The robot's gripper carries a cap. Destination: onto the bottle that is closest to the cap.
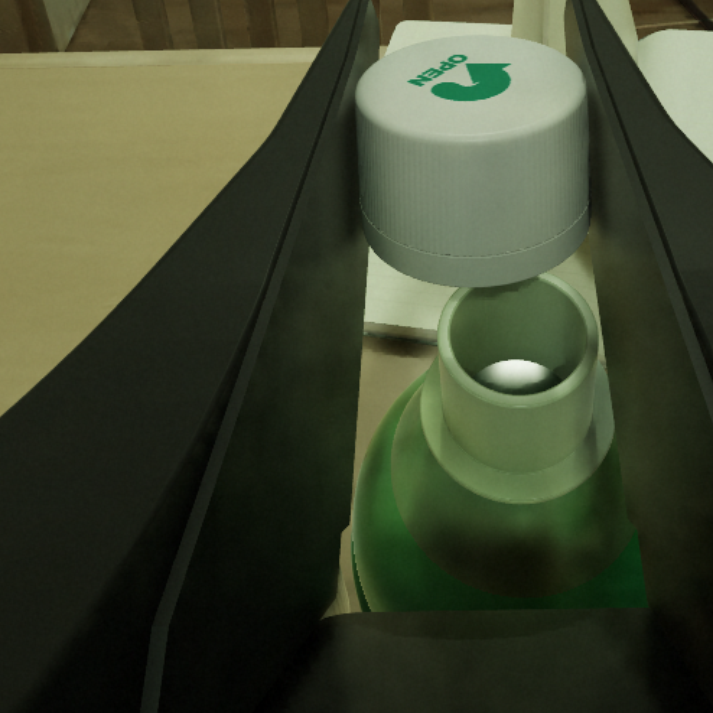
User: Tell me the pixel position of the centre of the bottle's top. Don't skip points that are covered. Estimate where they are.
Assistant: [517, 331]
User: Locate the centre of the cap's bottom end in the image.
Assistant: [476, 213]
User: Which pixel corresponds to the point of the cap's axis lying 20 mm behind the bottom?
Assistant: [470, 82]
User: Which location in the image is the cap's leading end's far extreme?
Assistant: [477, 153]
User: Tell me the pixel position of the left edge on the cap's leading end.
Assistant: [363, 215]
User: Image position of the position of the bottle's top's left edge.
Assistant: [436, 331]
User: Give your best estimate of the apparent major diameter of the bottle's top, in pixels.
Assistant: 164 px
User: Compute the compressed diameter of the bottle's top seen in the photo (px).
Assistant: 142 px
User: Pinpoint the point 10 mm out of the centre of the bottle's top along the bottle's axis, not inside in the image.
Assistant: [517, 291]
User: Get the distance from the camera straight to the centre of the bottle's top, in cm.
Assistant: 14.7 cm
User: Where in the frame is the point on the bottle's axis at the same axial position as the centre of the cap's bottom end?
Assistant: [517, 207]
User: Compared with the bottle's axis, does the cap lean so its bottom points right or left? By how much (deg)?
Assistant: right, 1 degree
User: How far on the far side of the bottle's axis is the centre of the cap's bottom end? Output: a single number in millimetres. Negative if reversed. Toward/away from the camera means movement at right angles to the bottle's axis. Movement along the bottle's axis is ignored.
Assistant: -1.0
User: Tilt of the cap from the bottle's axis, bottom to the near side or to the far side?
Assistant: near side
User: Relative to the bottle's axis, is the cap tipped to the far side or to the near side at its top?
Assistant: far side
